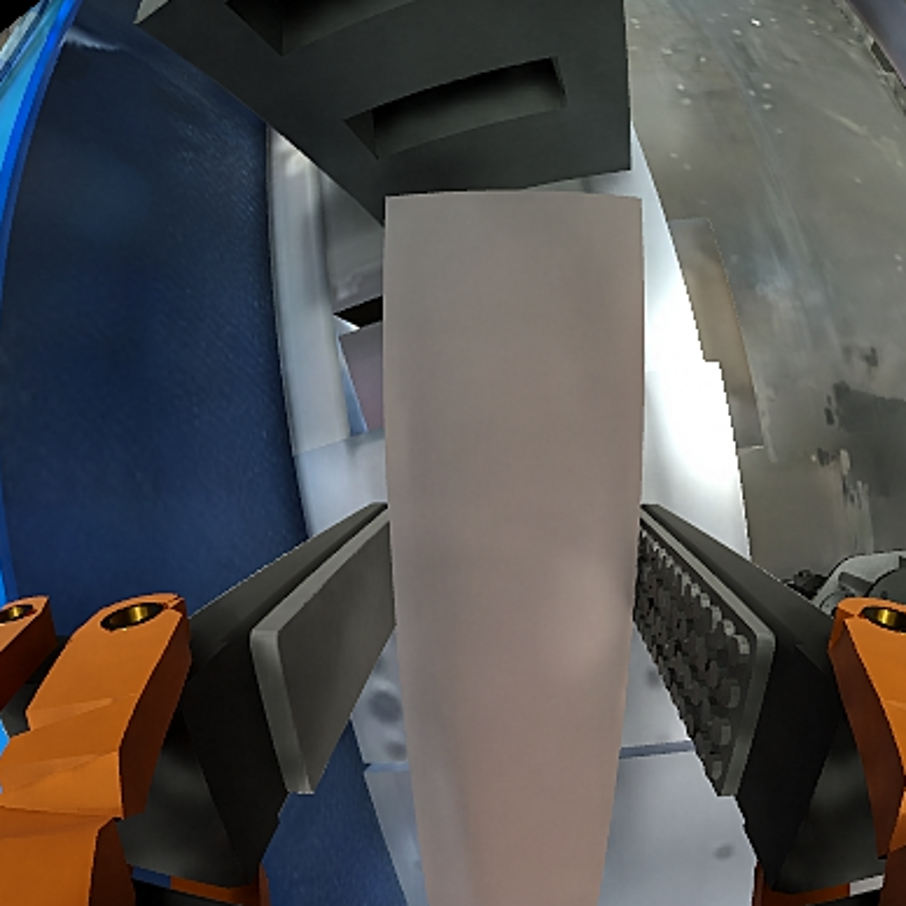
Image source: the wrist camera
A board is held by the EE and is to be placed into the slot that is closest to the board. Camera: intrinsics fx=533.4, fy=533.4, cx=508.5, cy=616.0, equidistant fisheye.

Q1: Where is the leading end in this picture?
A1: [513, 208]
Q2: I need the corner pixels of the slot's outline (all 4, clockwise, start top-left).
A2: [342, 120], [556, 56], [568, 107], [377, 159]
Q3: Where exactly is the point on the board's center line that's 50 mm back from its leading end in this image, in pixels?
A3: [513, 457]
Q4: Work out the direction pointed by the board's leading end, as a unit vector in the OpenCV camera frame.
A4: [0.00, -0.94, -0.34]
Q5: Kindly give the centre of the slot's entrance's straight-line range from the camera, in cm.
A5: 13.3 cm
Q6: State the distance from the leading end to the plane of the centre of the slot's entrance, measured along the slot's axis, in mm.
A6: 33 mm
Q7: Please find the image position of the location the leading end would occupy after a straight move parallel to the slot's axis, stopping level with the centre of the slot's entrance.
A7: [486, 95]
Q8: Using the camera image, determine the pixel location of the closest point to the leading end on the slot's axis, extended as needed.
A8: [481, 219]
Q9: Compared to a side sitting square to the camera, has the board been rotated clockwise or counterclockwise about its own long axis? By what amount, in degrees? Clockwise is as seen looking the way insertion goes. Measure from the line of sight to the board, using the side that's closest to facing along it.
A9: 0°
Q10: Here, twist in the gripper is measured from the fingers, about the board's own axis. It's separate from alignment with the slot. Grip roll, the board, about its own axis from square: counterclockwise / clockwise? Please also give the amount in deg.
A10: Clockwise, 1°
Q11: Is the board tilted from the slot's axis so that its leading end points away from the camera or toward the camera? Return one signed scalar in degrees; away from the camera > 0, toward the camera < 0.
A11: -8
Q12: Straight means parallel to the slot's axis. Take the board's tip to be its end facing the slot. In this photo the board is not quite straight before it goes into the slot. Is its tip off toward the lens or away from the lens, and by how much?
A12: Toward the lens, 8°
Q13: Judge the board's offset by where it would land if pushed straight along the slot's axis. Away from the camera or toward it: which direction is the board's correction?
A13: Away from the camera.
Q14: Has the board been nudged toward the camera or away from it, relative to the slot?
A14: Toward it
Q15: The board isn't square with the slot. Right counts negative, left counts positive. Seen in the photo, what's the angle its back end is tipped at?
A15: 10°
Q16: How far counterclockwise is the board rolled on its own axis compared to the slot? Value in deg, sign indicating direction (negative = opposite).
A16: -11
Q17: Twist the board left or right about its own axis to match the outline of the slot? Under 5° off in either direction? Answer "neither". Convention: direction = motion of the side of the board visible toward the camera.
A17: Left
